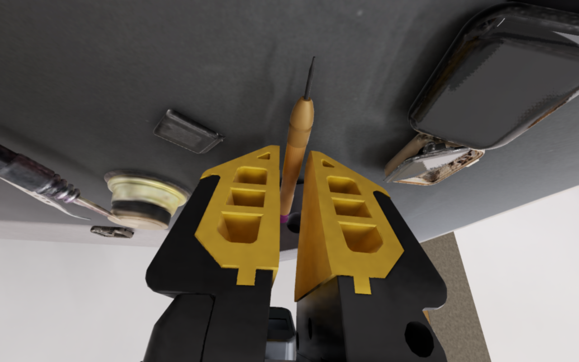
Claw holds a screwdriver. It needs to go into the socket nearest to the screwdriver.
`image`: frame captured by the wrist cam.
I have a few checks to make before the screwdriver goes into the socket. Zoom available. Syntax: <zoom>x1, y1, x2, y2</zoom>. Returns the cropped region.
<zoom>230, 170, 330, 270</zoom>
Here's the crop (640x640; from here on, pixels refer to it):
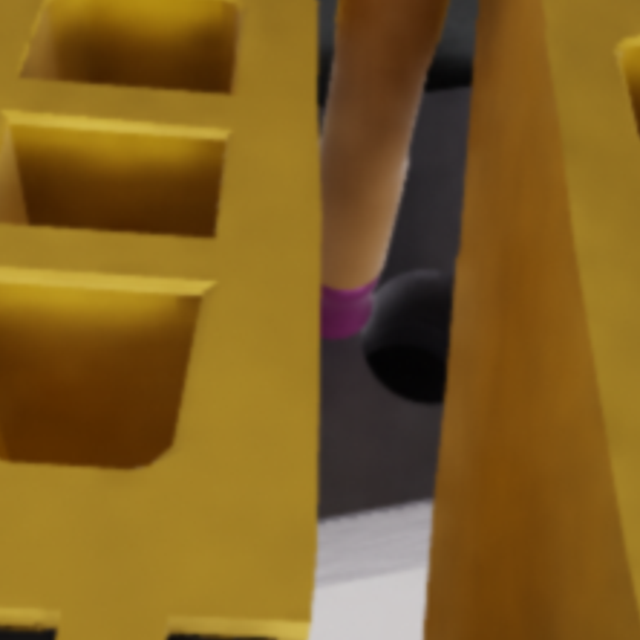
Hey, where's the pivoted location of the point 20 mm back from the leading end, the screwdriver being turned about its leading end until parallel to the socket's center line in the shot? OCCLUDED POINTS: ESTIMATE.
(344, 236)
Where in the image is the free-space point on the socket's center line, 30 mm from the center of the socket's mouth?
(471, 230)
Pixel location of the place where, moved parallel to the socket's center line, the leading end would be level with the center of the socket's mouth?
(331, 311)
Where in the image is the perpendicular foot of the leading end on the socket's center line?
(430, 330)
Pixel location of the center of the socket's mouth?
(429, 335)
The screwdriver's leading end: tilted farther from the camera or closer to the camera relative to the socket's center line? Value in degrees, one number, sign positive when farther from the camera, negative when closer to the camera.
-13.0
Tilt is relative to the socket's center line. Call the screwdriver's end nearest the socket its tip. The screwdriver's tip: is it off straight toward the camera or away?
Toward, by 13.0°.
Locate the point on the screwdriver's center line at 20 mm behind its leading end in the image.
(355, 191)
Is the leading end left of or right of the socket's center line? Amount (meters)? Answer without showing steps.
0.0100 m left
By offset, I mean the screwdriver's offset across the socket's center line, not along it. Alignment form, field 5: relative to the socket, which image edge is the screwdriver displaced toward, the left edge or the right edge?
Left edge
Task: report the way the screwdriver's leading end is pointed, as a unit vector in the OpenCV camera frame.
[-0.13, 0.63, 0.77]
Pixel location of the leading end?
(331, 306)
